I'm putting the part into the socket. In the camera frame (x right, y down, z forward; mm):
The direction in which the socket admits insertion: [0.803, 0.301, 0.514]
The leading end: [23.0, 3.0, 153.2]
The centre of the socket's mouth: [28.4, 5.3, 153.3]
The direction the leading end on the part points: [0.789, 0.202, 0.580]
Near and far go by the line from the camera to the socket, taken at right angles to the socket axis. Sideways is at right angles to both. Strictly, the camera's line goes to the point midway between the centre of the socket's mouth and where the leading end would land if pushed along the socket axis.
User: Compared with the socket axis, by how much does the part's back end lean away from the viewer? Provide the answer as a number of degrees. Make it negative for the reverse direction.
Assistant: -4.9
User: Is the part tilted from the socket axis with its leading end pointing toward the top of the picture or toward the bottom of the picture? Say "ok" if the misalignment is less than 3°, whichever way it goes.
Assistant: Up
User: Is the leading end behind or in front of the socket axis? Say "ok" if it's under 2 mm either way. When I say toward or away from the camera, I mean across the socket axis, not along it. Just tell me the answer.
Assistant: Behind
